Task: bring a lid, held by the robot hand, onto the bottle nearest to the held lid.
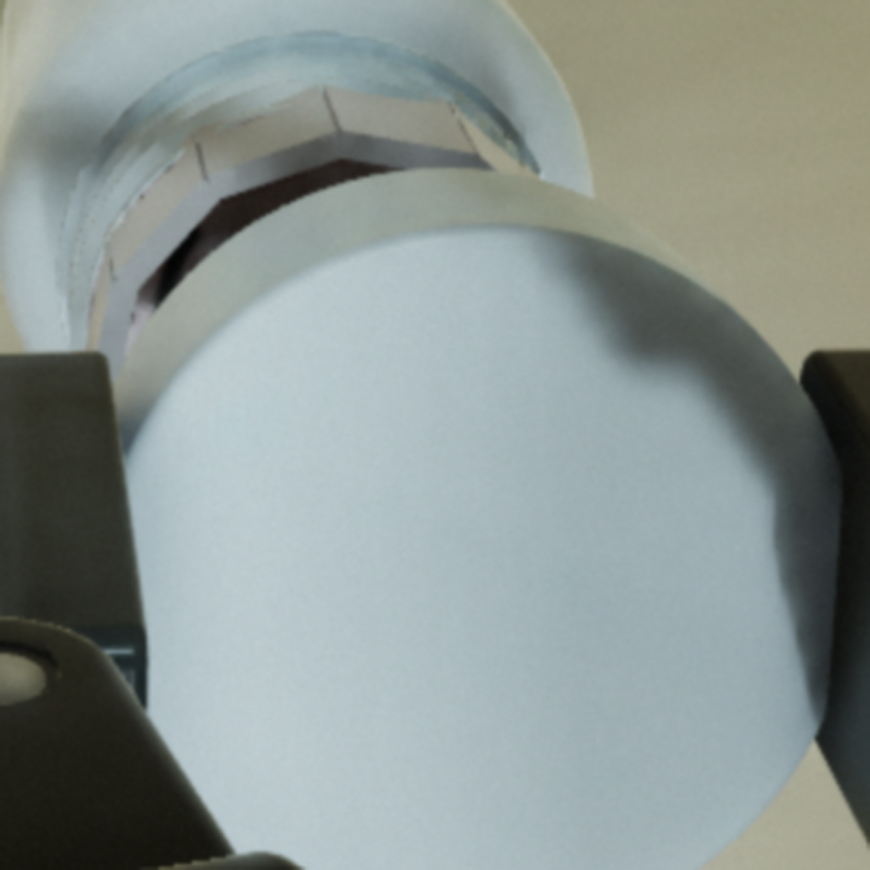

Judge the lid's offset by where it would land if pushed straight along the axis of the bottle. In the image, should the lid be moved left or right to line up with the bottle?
Left
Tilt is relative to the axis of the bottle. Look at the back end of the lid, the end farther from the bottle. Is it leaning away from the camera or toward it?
Toward it
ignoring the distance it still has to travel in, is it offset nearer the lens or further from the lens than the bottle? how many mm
nearer the lens, 0.6 mm
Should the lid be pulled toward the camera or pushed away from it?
pushed
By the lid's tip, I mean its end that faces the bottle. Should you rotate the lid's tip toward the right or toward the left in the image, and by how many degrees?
Toward the right, 2°
